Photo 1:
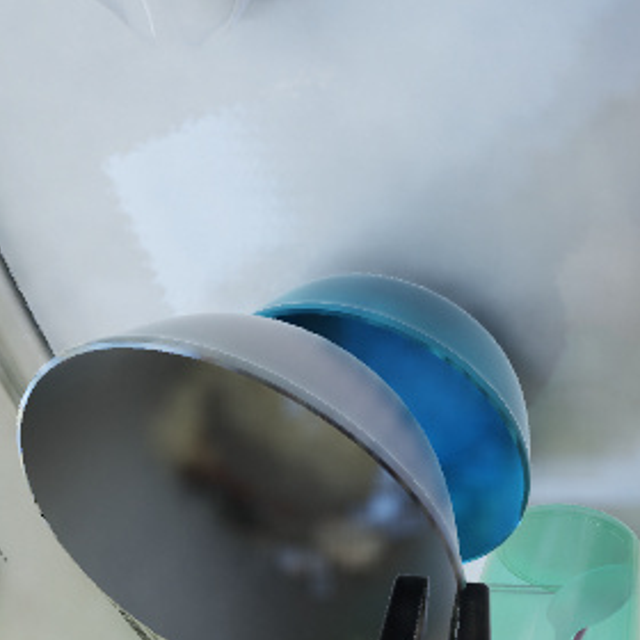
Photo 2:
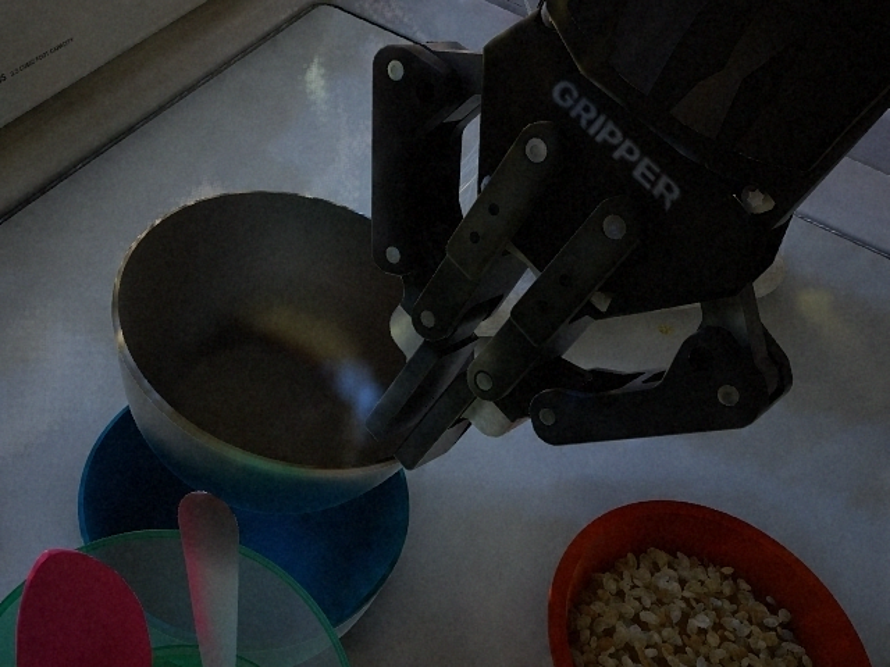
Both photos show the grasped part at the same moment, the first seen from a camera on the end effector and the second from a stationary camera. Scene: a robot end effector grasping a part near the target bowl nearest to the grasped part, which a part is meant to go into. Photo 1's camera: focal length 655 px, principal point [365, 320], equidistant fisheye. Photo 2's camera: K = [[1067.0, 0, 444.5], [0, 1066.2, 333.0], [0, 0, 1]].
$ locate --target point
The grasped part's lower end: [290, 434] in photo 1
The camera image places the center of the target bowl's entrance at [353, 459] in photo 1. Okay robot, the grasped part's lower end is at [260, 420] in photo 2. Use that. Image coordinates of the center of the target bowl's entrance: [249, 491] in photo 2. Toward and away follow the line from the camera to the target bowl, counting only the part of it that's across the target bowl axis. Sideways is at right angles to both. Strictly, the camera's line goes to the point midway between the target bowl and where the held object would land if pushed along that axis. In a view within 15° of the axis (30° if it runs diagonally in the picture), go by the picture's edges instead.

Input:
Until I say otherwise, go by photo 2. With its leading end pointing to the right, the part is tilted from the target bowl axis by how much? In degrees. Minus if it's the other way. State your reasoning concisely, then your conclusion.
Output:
Leading end at [260, 420]
50 mm back along its center line: [287, 319]
If it were straight, that would be at [270, 318]
The difference has a component of 17.3 px to the right
At about 3.29 px/mm, that's 17.3 / 3.29 = 5.3 mm
Its rear end leans asin(5.3 / 50) = 6° that way, so its leading end points to the left
=> -6

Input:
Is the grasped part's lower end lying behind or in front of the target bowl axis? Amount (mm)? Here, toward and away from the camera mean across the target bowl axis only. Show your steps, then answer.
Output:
Photo 2: leading end at [260, 420], target bowl at [249, 491]
Photo 1: leading end at [290, 434], target bowl at [353, 459]
Let g be the gap along the axis, d the offset away from photo 2's camera, and s the offset to the right in photo 2
s ≈ 1.5 mm
In photo 2 it looks 24.1 mm out along the axis: 0.57 g + 0.82 d = 24.1
In photo 1 it looks 2.3 mm out along the axis: 0.75 g - 0.23 d - 0.61 s = 2.3
Solving: g = 11.0 mm, d = 21.8 mm
=> 21.8 mm behind
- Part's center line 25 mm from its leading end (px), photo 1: [255, 488]
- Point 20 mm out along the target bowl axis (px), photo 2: [252, 455]
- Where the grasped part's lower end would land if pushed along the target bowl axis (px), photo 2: [258, 440]
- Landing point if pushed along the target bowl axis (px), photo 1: [305, 411]
